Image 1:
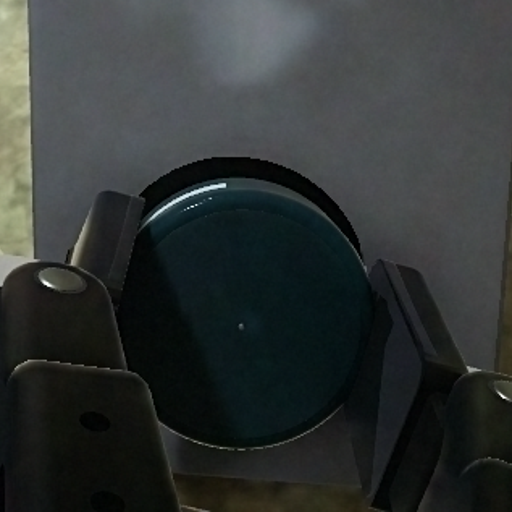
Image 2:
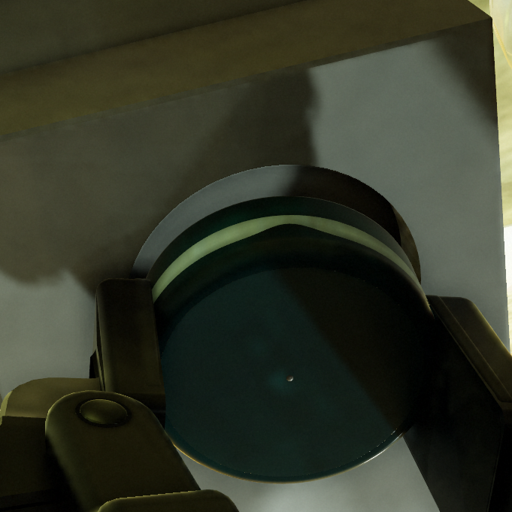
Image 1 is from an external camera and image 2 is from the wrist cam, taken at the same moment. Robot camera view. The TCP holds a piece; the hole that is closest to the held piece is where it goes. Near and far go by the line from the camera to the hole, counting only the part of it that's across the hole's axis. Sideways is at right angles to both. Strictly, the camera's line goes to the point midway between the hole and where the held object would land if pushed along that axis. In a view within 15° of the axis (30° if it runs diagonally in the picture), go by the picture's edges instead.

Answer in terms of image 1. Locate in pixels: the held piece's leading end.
(235, 299)
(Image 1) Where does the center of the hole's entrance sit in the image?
(233, 286)
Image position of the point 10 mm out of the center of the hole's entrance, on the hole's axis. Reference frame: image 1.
(230, 304)
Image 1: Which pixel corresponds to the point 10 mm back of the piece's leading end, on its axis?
(239, 317)
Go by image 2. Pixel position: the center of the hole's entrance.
(272, 301)
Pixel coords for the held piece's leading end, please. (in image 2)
(276, 316)
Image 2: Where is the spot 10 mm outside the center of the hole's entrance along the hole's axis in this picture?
(288, 337)
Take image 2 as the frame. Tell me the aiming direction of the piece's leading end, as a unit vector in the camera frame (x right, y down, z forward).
[0.05, -0.51, 0.86]
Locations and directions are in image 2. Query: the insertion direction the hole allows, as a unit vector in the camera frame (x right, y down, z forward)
[-0.05, -0.46, 0.89]
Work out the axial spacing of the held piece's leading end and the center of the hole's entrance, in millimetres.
5.1 mm
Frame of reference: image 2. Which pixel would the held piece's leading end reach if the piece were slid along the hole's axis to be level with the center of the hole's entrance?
(268, 299)
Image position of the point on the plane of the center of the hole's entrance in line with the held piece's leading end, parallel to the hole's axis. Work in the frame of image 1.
(236, 289)
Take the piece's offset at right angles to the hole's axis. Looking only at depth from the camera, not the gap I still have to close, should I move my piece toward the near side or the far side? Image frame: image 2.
Toward the far side.
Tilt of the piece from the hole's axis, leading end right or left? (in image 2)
Right
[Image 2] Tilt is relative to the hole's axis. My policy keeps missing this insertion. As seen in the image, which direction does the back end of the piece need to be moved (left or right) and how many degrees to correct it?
Right, 7 degrees
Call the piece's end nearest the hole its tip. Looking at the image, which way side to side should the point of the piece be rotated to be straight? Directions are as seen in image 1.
Right
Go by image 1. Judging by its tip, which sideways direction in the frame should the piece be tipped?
Right
